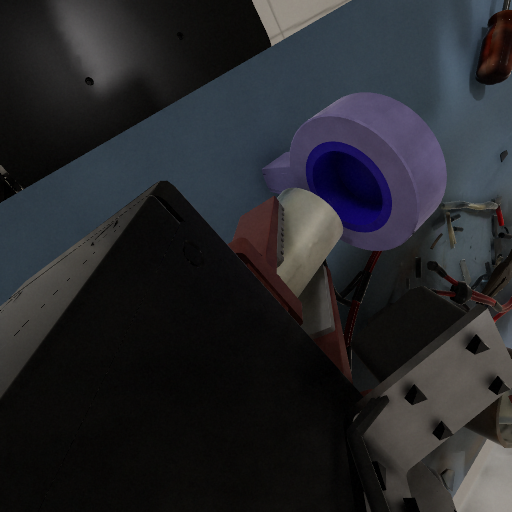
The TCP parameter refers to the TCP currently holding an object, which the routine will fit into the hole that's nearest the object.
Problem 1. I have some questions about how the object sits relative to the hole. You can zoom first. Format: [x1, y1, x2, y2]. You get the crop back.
[220, 110, 410, 300]
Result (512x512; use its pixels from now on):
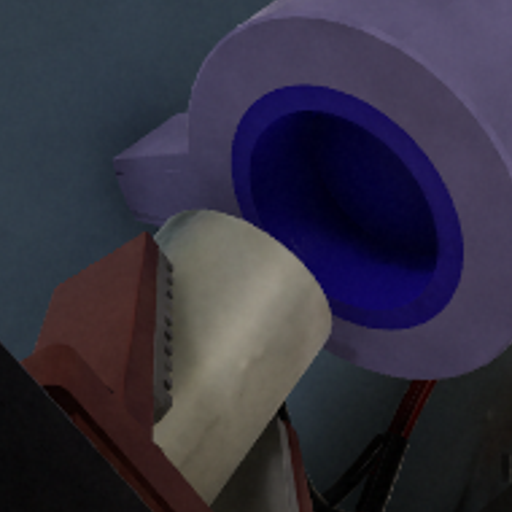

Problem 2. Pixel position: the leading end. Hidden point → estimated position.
(244, 282)

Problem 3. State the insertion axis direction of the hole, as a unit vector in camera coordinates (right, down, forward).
[0.72, -0.60, 0.37]

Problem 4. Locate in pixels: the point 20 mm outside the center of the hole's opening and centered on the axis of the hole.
(258, 282)

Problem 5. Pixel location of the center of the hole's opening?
(336, 215)

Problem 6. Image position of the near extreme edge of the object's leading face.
(288, 246)

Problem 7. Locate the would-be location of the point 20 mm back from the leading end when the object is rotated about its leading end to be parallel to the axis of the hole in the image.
(169, 345)

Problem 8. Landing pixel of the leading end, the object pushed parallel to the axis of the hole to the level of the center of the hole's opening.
(276, 255)

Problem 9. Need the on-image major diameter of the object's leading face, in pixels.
198 px

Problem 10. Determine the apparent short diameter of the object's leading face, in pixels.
100 px

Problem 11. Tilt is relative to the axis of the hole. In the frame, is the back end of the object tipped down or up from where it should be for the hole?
down

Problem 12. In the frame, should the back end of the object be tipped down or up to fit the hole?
up

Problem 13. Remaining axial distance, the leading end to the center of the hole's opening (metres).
0.0091 m

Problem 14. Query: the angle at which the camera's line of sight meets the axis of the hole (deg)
51°

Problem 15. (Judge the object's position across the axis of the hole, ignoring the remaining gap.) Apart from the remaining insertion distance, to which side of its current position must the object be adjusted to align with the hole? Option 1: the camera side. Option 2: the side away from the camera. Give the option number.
1

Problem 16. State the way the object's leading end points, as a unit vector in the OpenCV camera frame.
[0.59, -0.74, 0.32]

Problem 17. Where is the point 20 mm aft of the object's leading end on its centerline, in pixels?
(183, 362)

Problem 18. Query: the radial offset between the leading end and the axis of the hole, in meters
0.0200 m
